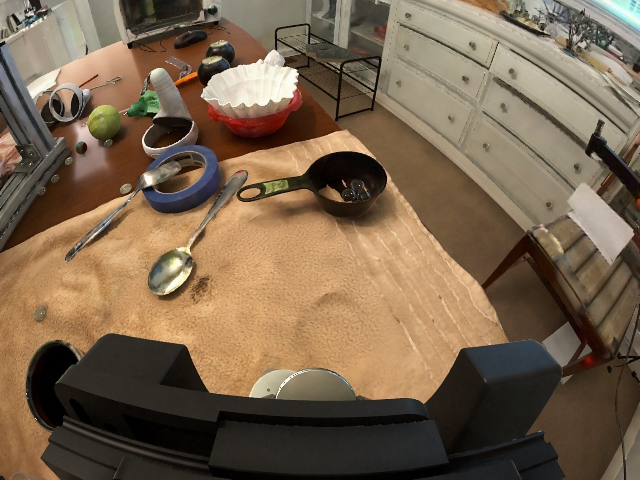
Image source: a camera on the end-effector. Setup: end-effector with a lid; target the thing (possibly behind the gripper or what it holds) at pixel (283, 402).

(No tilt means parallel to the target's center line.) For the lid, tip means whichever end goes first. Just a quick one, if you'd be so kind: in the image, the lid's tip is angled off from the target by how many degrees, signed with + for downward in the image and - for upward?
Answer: -10°
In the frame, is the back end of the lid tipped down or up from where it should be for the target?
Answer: down
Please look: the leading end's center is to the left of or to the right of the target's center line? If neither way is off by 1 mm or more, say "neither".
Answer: Right
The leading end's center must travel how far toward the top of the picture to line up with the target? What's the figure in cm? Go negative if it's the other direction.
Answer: 0.24
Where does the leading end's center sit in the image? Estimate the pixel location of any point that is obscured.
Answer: [315, 407]
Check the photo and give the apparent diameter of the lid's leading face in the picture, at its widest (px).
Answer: 84
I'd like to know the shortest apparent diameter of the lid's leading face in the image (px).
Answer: 78
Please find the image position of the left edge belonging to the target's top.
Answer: [248, 400]
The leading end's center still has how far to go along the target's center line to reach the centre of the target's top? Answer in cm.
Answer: Unclear when looking along the axis: probably 0.00 to 1.00 cm. A side view would settle it.
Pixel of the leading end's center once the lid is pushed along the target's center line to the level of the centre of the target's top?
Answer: [315, 408]
